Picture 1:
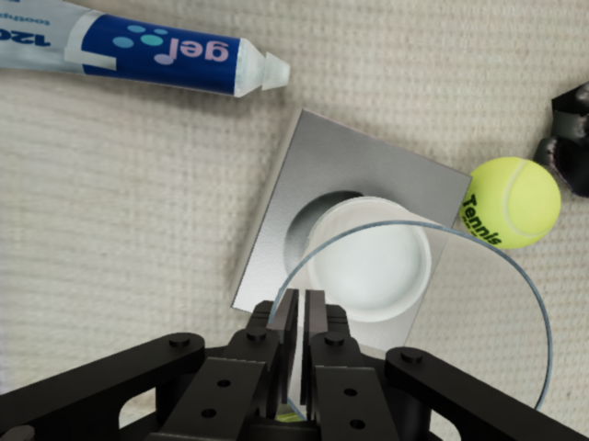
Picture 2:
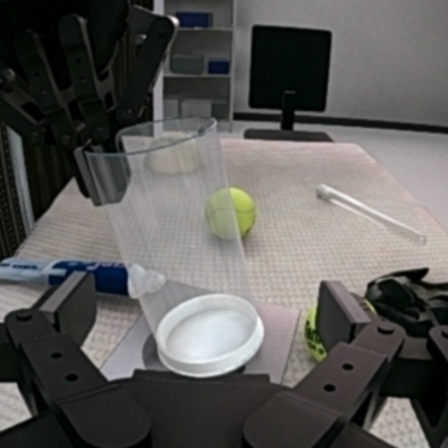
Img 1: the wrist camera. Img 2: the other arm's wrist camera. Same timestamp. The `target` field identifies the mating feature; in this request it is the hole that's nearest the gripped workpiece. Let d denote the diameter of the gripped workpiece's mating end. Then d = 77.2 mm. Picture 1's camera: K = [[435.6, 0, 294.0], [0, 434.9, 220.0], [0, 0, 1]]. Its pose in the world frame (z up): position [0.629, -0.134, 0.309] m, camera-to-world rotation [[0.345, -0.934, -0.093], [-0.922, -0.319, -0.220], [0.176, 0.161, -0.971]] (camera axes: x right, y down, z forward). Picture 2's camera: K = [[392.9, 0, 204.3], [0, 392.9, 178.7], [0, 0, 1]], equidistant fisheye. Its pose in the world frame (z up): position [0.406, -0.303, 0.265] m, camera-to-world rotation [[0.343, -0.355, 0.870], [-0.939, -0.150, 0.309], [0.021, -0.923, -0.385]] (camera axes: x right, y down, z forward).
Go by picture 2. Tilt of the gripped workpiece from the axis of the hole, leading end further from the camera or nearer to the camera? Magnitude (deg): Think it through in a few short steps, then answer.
Leading end at (210,338)
50 mm back along its center line: (193,284)
If it were straight, that would be at (212,285)
The difference has a component of 2.3 px further from the camera
At about 0.94 px/mm, that's 2.3 / 0.94 = 2.4 mm
Its rear end leans asin(2.4 / 50) = 3° that way, so its leading end points nearer to the camera
=> 3 degrees nearer
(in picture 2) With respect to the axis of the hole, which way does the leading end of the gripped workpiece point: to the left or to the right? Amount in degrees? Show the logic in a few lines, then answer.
Leading end at (210,338)
50 mm back along its center line: (193,284)
If it were straight, that would be at (212,285)
The difference has a component of 18.7 px to the left
At about 1.55 px/mm, that's 18.7 / 1.55 = 12.1 mm
Its rear end leans asin(12.1 / 50) = 14° that way, so its leading end points to the right
=> 14 degrees right
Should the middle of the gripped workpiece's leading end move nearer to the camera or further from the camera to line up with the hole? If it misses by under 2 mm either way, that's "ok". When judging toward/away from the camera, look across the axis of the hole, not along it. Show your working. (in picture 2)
Picture 2: leading end at (210,338), hole at (195,351)
Picture 1: leading end at (366,258), hole at (342,251)
Let g be the gap along the axis, d the offset away from picture 2's camera, and s the offset to the right in picture 2
s ≈ 10.5 mm
In picture 2 it looks 9.6 mm out along the axis: 0.67 g + 0.74 d - 0.02 s = 9.6
In picture 1 it looks 14.2 mm out along the axis: 0.36 g - 0.58 d + 0.73 s = 14.2
Solving: g = 16.1 mm, d = -1.3 mm
=> ok
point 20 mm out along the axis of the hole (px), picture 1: (352,258)
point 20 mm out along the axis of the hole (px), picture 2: (195,333)
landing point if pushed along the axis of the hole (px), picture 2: (209,353)
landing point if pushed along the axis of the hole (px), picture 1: (358,252)
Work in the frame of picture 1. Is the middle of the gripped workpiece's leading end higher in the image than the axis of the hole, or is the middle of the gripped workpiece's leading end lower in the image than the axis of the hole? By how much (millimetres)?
1.4 mm lower
